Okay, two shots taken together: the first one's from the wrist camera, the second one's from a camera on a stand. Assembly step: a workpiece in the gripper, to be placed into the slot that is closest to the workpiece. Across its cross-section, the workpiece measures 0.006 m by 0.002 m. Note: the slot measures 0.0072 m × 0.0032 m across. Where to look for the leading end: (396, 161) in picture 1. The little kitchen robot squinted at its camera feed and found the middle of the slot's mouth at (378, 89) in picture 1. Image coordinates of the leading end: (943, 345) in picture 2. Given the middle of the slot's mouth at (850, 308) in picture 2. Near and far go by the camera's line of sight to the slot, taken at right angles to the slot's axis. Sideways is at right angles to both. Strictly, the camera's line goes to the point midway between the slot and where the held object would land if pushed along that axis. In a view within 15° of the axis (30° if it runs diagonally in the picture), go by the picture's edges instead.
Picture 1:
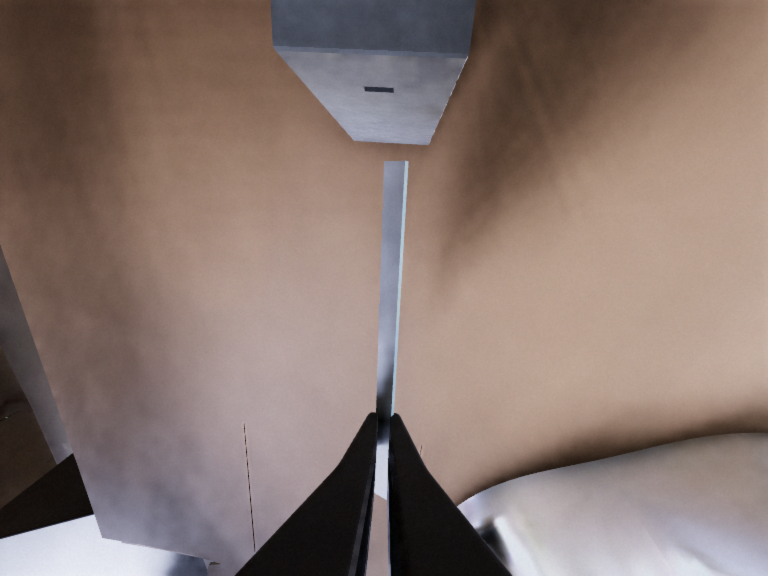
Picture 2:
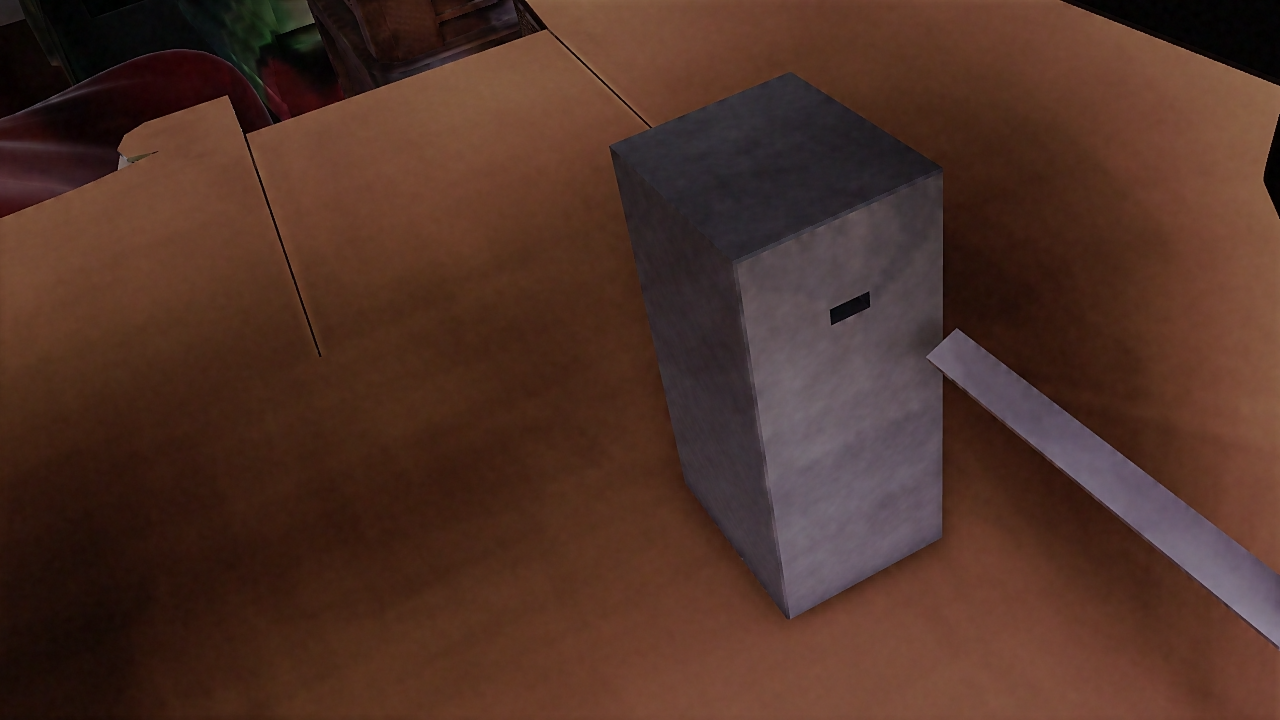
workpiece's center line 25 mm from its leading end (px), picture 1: (391, 257)
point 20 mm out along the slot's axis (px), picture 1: (374, 178)
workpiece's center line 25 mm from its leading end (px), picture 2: (1072, 448)
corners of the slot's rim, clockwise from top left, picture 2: (829, 309), (869, 291), (870, 307), (831, 325)
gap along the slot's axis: 16 mm
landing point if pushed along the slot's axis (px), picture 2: (879, 293)
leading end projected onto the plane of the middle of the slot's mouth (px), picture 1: (401, 90)
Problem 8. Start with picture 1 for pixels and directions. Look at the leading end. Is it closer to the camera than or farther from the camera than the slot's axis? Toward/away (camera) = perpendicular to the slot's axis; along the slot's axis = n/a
closer
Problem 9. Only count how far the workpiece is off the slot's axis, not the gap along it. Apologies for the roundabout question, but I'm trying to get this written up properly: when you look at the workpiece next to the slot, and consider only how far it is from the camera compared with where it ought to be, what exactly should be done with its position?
Move it farther from the camera
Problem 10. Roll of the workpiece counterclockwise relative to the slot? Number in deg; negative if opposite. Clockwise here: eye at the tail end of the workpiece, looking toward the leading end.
25
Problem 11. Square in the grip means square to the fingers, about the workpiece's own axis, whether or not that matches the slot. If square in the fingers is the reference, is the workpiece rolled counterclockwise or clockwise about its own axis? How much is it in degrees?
27° counterclockwise
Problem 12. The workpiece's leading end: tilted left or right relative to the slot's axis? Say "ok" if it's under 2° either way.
ok
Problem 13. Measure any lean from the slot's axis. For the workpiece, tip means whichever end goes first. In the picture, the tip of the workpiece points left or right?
left
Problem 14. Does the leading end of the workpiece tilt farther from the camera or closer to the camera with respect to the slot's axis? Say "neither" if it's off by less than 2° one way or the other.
neither
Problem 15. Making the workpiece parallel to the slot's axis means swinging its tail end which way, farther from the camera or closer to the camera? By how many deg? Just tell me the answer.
1° closer
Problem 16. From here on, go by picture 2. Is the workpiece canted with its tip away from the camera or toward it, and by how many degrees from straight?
Tip toward the camera, 2°
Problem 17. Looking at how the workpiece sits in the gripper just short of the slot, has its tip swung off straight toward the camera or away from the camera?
Its tip has swung 2° toward the camera.
